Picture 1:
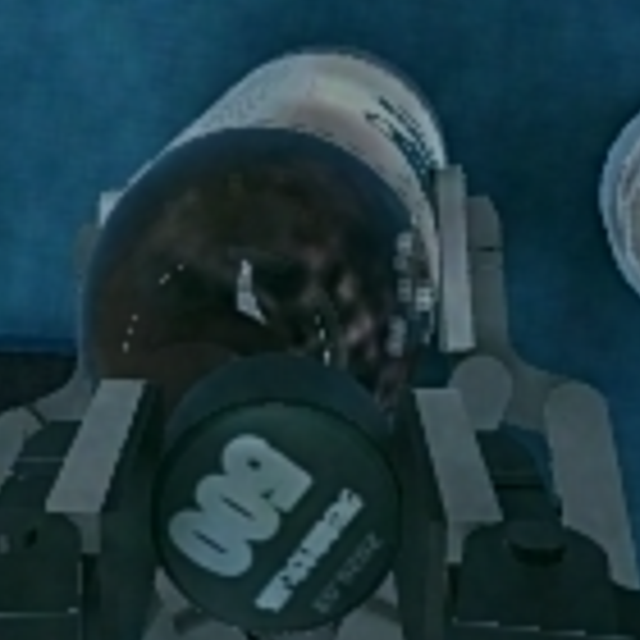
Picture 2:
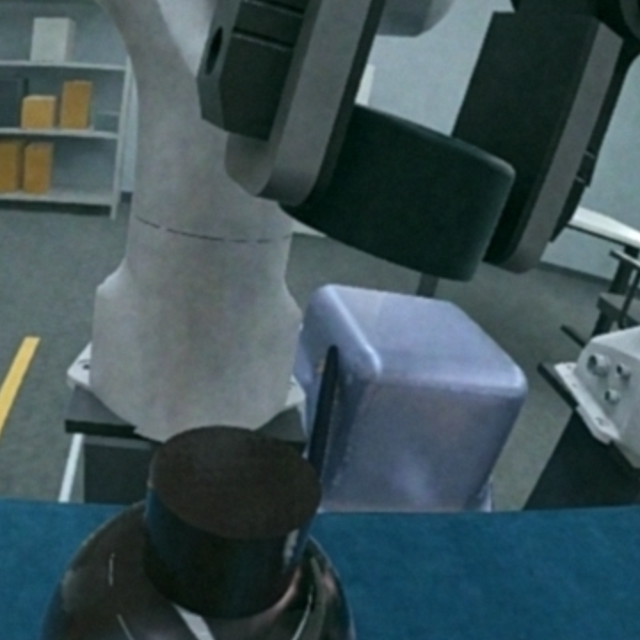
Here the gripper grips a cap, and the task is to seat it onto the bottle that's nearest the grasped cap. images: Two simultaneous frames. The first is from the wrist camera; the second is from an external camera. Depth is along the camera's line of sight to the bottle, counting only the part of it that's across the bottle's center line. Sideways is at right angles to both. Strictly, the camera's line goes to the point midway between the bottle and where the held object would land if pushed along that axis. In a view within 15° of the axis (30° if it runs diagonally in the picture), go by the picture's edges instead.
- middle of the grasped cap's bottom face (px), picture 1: (278, 463)
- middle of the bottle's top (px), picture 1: (198, 420)
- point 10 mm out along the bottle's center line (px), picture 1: (184, 447)
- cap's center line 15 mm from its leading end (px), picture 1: (276, 520)
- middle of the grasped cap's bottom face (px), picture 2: (376, 236)
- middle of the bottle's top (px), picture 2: (237, 475)
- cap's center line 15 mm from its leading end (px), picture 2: (414, 132)
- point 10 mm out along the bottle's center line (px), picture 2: (249, 415)
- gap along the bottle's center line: 33 mm
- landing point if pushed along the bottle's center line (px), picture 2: (322, 436)
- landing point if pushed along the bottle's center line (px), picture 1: (310, 370)
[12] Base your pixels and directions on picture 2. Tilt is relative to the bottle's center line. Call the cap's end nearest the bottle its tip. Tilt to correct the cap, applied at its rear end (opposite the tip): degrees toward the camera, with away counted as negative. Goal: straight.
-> 3°
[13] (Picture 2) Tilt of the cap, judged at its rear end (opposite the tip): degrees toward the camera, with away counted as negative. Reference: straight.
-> -3°
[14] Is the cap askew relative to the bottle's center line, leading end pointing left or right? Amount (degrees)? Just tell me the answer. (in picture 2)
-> left, 6°
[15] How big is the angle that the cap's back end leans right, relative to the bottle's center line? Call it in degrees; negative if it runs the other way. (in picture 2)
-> 6
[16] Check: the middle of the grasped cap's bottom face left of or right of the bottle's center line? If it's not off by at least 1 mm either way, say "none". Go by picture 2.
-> right
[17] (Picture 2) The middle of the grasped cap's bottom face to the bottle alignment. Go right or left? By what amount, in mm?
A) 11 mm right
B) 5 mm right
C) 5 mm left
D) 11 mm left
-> D
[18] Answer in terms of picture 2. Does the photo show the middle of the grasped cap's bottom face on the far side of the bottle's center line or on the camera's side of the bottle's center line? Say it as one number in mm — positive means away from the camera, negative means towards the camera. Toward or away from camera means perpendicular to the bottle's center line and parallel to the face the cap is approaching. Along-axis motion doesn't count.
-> 15
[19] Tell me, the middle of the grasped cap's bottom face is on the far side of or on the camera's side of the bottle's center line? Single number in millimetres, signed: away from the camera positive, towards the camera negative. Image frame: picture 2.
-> 15
